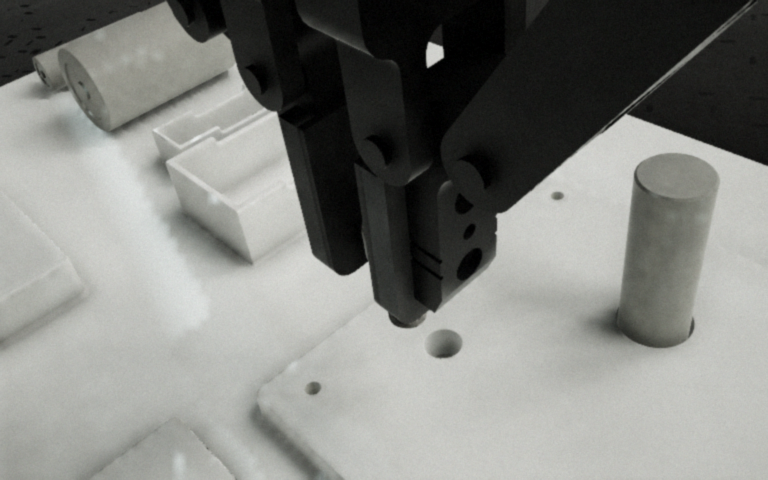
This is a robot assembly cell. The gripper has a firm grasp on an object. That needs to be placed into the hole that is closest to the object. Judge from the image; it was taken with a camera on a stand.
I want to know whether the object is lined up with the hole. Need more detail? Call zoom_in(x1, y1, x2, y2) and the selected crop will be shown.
zoom_in(350, 250, 530, 430)
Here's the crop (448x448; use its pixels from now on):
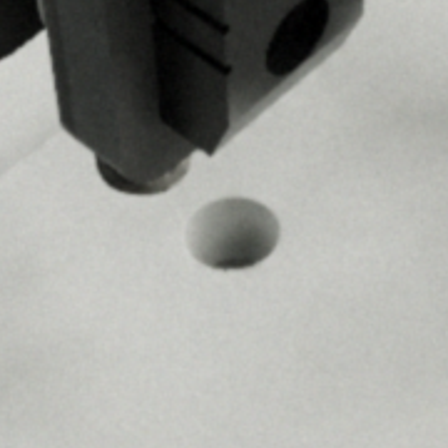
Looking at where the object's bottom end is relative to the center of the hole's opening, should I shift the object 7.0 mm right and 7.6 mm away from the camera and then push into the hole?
No. Tilt the object's back end 6 degrees away from the camera, pivoting on its lower end. Then make that move, and guide it straight in.
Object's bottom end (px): [144, 161]
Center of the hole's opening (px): [231, 232]
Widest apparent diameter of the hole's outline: 94 px
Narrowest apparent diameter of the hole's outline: 71 px
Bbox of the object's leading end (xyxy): [96, 123, 192, 200]
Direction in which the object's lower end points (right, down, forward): [0.11, 0.68, 0.72]
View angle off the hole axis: 41 degrees
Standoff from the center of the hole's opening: 19.0 mm
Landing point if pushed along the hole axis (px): [164, 303]
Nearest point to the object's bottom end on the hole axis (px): [216, 89]
